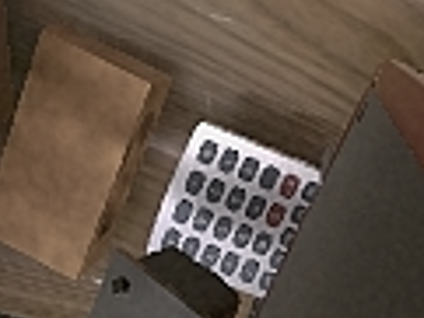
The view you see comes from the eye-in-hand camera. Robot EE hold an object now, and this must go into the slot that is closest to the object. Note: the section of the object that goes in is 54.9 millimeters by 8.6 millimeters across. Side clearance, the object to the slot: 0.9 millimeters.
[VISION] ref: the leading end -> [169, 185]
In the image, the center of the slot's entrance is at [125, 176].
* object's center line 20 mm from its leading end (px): [221, 206]
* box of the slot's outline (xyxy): [99, 112, 153, 238]
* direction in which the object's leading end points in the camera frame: [-0.91, -0.39, -0.11]
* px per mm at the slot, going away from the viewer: 0.8
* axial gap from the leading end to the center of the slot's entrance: 20.4 mm
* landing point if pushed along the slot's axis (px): [119, 159]
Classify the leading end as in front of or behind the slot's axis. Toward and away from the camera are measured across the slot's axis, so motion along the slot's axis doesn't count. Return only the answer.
in front
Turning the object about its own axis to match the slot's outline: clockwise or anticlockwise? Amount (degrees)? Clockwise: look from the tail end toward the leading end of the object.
2° anticlockwise
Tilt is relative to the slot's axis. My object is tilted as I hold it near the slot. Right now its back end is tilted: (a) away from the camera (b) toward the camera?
a
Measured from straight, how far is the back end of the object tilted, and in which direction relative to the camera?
10°, away from the camera
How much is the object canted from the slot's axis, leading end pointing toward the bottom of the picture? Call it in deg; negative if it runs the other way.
5
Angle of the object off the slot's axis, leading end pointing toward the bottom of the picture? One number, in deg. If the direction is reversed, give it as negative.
5
